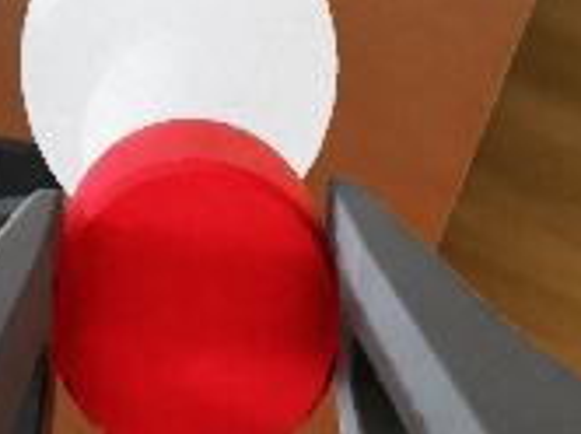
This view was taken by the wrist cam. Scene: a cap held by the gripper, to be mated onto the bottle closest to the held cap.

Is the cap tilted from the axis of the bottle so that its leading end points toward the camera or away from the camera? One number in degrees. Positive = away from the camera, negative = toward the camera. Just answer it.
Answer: 1
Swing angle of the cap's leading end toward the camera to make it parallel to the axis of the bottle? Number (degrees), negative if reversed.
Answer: 1
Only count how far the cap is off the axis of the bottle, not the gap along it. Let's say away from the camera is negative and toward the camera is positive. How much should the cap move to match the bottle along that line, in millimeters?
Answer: -3.7 mm
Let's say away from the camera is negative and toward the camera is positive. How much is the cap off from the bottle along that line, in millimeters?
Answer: +3.7 mm
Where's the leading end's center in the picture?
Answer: [191, 252]
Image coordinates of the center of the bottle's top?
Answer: [176, 203]
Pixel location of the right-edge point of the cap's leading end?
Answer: [324, 253]
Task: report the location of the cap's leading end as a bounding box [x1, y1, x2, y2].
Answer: [59, 116, 324, 391]
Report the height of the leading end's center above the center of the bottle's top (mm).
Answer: 24.3 mm
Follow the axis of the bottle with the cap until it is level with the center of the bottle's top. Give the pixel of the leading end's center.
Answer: [189, 177]
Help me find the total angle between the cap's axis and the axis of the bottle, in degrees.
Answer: 1°
